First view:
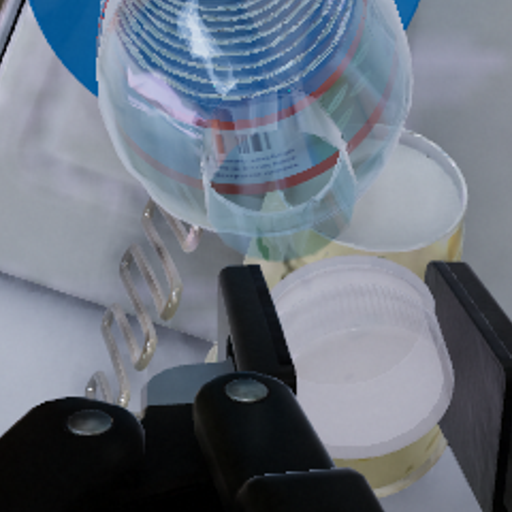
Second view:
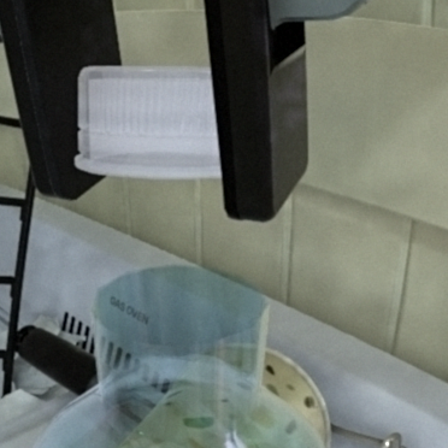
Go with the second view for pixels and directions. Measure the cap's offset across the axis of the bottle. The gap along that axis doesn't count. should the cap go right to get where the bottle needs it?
yes

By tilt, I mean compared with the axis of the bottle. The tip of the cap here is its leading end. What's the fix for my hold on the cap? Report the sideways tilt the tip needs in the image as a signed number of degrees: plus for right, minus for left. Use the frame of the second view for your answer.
2°

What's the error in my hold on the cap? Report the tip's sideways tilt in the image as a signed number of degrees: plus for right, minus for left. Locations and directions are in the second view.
-2°

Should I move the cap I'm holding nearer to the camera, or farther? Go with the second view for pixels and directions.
I should move it nearer.

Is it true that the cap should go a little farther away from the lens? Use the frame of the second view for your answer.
No

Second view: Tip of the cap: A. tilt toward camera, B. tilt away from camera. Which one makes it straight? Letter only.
B

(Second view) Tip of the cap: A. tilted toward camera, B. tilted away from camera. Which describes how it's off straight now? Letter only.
A
